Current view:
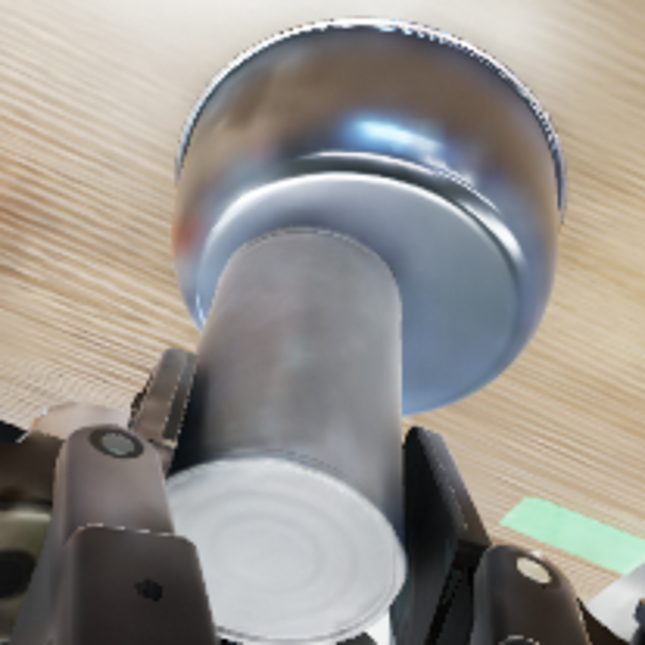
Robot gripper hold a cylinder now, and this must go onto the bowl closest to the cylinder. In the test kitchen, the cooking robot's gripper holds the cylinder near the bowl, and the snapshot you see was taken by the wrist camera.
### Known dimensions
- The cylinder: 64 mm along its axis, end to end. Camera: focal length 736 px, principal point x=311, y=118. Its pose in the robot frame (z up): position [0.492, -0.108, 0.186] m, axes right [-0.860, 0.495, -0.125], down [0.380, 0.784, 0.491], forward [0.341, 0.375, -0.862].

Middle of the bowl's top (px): x=353, y=308
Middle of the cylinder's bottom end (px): x=308, y=303
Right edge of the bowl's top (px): x=522, y=334
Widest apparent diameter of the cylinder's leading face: 184 px
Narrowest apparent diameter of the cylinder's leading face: 149 px
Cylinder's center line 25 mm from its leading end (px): x=295, y=380
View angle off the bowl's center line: 44°
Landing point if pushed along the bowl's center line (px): x=314, y=271
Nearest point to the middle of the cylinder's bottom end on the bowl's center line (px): x=350, y=341
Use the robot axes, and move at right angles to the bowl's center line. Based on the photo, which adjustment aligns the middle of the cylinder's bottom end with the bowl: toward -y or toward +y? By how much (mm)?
14.4 mm +y
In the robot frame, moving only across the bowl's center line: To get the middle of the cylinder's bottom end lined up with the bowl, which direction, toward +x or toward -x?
-x
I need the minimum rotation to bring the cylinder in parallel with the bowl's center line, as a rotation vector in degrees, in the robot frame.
[-5, 4, 0]
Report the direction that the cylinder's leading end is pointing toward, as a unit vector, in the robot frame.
[0.08, 0.08, -0.99]
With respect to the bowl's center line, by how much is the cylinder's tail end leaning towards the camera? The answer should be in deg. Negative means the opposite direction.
6
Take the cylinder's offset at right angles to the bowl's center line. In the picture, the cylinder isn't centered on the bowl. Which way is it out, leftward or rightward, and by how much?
Leftward, 10.9 mm
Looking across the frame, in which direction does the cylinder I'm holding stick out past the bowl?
To the left.
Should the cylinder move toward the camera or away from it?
away
